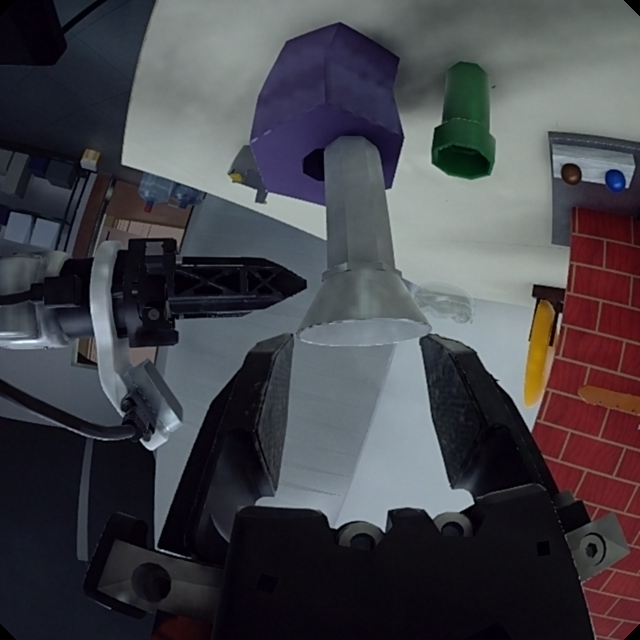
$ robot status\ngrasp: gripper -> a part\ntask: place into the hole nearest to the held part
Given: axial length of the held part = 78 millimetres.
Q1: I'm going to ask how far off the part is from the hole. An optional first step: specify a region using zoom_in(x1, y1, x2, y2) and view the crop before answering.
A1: zoom_in(230, 50, 510, 330)
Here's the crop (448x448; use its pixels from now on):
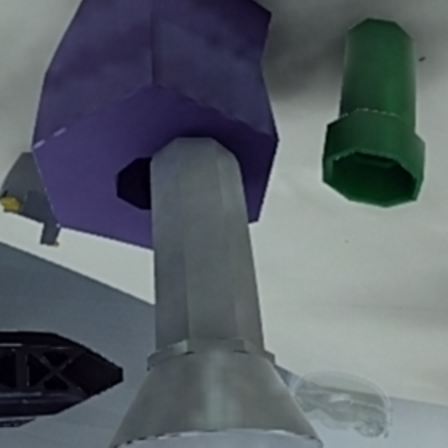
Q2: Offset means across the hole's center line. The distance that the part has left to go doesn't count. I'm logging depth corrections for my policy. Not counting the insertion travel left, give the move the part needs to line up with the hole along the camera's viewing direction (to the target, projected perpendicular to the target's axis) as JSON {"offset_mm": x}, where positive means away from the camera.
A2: {"offset_mm": 9.3}
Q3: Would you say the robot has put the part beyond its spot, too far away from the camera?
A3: No
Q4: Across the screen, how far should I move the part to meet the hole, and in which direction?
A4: 10.2 mm to the left
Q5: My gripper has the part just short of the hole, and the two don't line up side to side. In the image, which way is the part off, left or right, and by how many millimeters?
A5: Right, 10.2 mm
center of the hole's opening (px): [156, 185]
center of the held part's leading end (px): [192, 164]
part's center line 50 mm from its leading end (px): [207, 329]
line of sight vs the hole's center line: 48.7°
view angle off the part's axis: 45.1°
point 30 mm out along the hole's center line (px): [159, 272]
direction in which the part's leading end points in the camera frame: [-0.01, -0.97, 0.24]
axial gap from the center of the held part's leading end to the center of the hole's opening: 1.2 mm
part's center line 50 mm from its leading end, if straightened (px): [205, 331]
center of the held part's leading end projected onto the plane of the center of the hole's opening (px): [192, 161]
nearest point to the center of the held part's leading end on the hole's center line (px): [156, 188]
